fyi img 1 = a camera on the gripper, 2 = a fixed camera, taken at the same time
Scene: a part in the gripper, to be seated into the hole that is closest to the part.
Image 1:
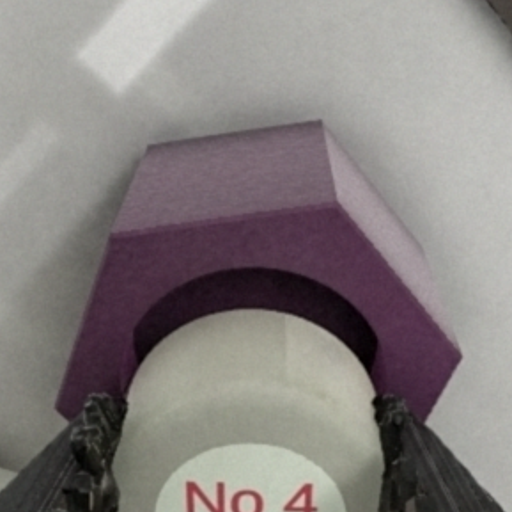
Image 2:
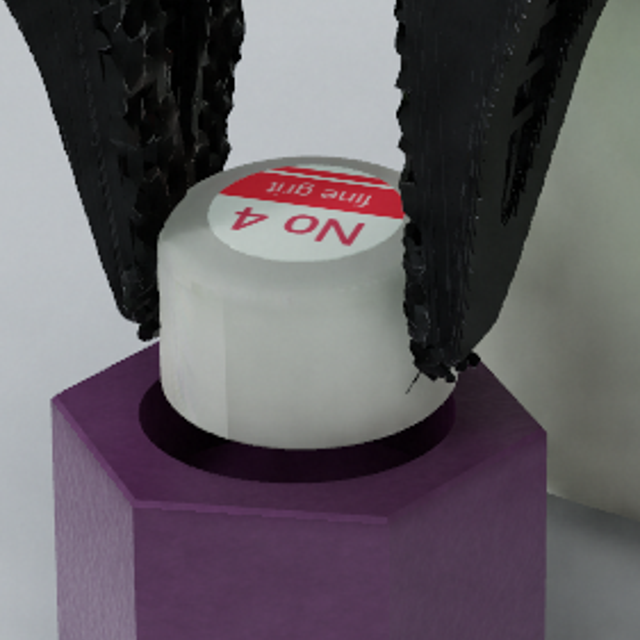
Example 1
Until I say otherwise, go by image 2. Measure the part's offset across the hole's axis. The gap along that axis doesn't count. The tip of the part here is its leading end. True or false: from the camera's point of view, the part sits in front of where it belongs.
False
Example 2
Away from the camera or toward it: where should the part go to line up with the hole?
Toward it
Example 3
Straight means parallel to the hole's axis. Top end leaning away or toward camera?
toward
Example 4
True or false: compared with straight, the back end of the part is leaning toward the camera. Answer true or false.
true
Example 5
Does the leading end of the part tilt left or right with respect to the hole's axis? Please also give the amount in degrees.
1 degree right
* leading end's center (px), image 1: (251, 424)
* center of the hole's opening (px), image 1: (253, 388)
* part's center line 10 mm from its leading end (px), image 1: (250, 470)
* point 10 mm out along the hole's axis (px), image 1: (252, 437)
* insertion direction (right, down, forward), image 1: [-0.02, -0.41, 0.91]
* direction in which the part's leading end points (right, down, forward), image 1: [-0.02, -0.34, 0.94]
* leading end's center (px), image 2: (309, 374)
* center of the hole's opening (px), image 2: (297, 410)
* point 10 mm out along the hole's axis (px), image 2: (296, 322)
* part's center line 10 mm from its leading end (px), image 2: (306, 288)
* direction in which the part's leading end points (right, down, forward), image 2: [0.02, 0.85, 0.52]
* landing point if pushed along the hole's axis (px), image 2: (310, 396)
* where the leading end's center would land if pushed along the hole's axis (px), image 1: (252, 411)
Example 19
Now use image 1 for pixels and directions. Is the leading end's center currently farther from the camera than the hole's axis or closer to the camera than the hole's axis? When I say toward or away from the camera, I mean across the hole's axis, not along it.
farther
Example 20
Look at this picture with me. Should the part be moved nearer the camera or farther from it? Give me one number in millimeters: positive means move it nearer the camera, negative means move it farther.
+3.4 mm
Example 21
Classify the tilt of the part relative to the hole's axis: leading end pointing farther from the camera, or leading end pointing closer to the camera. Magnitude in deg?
4 degrees farther
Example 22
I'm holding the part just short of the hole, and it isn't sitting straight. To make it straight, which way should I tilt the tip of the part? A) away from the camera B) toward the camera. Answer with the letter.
B
